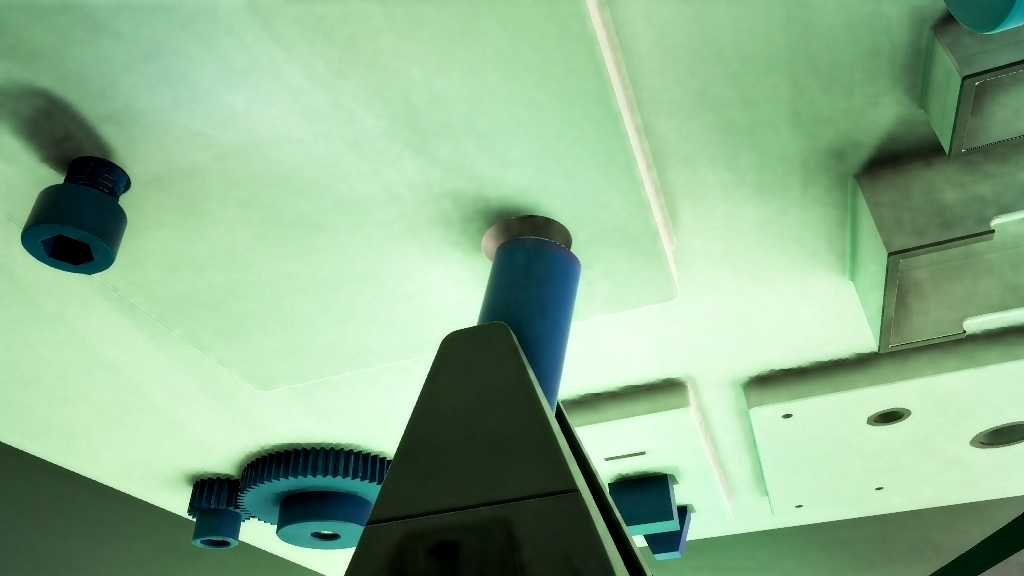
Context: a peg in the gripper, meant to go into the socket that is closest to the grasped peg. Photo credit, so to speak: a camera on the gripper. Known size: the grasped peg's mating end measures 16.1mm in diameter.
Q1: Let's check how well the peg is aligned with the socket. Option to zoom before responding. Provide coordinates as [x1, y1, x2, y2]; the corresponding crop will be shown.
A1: [420, 120, 670, 370]
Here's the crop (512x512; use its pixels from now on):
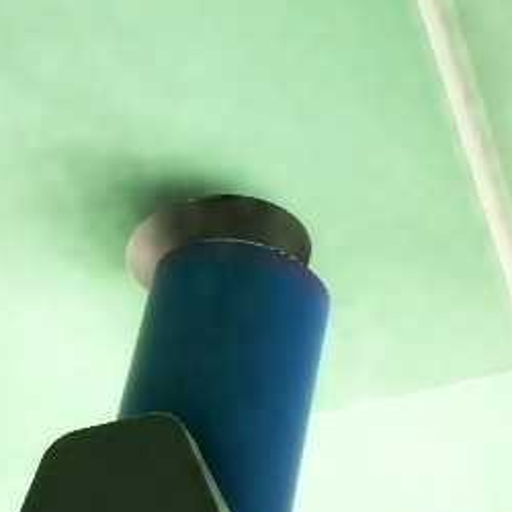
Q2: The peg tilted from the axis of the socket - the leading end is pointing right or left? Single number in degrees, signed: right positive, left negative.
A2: 13.7
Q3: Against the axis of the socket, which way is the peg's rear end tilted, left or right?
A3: Left
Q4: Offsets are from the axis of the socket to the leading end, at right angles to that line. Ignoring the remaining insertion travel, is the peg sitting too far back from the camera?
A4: No.
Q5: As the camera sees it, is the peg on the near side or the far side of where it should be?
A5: the near side
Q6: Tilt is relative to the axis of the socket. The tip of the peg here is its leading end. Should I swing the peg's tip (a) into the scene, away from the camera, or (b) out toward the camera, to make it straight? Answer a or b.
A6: a
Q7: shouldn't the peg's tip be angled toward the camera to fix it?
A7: no
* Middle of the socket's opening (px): x=218, y=255
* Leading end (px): x=242, y=288
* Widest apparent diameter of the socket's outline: 182 px
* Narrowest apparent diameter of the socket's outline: 112 px
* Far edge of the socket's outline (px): x=223, y=310
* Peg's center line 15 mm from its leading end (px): x=210, y=436
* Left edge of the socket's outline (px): x=127, y=262
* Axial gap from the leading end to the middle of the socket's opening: 0.005 m
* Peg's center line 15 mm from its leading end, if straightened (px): x=252, y=431
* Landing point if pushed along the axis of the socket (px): x=239, y=242
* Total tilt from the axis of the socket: 14.4°
